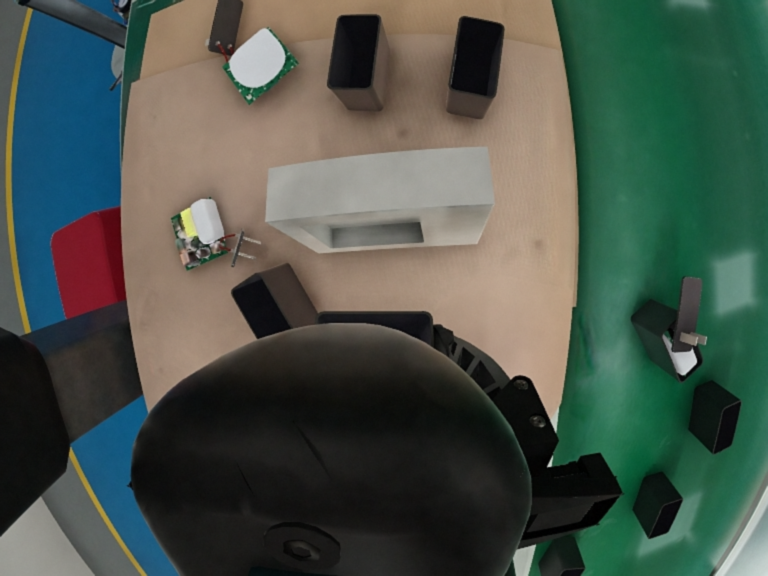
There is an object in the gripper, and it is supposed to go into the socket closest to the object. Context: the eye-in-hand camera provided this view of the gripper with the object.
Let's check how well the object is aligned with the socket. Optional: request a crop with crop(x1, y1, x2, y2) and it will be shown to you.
crop(220, 140, 470, 390)
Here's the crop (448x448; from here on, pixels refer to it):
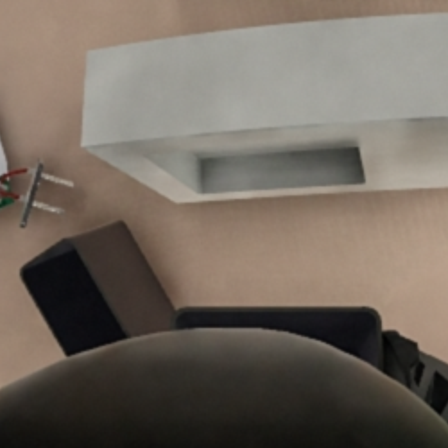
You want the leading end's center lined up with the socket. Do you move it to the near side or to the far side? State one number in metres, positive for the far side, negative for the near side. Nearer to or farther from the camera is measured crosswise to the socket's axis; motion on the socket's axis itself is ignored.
+0.0044
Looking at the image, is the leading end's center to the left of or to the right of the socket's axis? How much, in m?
right, 0.0027 m
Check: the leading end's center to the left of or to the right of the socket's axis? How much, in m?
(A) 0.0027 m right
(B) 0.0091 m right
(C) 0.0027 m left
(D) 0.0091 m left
A
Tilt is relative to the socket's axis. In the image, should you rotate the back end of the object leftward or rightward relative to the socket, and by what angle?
Rightward, 2°
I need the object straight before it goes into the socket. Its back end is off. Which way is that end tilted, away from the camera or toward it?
Toward the camera.
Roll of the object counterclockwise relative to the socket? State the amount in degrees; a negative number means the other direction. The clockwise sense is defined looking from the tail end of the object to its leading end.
-9
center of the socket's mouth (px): (265, 170)
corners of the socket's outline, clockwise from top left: (141, 155), (357, 137), (366, 183), (198, 194)
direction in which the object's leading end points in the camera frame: [0.00, -0.95, 0.32]
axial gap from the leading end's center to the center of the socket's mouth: 0.0489 m
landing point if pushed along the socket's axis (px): (273, 166)
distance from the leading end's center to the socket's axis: 0.0051 m
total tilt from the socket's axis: 12 degrees
